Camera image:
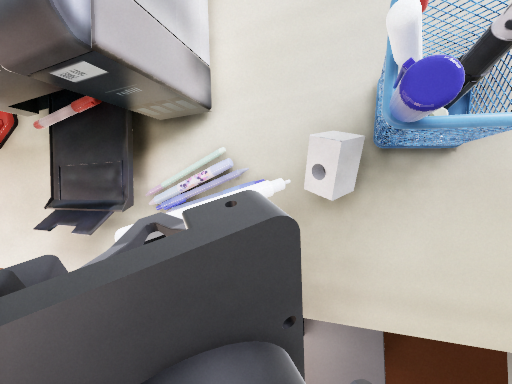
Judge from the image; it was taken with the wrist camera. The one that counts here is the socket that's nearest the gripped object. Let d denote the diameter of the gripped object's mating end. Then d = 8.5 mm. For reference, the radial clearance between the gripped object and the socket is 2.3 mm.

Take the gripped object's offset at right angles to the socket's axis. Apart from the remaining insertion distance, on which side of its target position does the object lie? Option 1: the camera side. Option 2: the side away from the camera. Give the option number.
2
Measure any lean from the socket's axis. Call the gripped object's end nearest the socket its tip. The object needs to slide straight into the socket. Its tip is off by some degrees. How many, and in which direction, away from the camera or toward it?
14 degrees, toward the camera.
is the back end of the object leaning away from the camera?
yes
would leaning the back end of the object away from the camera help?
no
